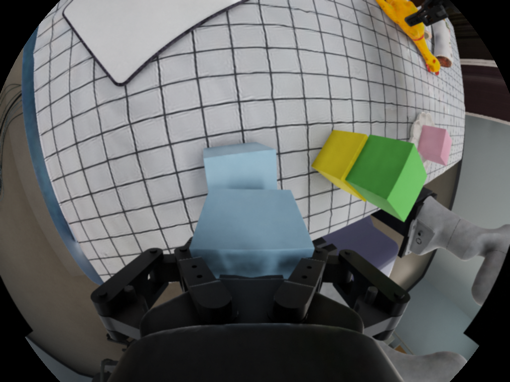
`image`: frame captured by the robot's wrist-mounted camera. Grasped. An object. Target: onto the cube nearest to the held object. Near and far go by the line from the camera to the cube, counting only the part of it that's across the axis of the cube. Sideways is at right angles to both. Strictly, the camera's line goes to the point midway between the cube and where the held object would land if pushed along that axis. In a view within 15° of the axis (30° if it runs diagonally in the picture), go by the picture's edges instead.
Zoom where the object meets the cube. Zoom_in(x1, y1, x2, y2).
zoom_in(130, 110, 340, 320)
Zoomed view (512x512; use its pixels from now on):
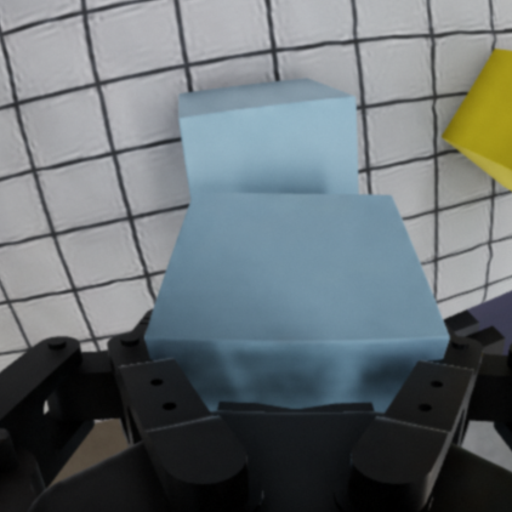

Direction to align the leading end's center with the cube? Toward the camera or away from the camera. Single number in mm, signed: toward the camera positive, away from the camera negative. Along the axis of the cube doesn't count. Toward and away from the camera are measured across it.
22.8

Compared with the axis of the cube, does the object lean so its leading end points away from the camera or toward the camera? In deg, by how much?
toward, 2°

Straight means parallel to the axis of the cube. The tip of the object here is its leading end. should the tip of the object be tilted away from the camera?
yes

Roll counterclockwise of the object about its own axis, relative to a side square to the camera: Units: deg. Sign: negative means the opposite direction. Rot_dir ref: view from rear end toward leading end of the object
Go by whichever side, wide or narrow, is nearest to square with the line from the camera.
-2

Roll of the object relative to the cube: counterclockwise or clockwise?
clockwise

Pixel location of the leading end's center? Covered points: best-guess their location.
(291, 273)

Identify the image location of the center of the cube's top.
(278, 191)

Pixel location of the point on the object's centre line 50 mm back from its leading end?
(293, 375)

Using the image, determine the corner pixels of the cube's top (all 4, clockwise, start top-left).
(177, 118), (356, 95), (361, 251), (205, 281)

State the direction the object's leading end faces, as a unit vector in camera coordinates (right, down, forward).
[-0.04, -0.48, 0.88]

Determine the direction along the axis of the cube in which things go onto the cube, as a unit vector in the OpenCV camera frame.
[-0.26, -0.34, 0.90]

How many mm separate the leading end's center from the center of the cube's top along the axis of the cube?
23.3 mm

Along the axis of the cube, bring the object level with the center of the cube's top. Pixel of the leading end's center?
(278, 247)

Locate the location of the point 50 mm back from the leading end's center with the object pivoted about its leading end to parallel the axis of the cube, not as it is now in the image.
(332, 355)
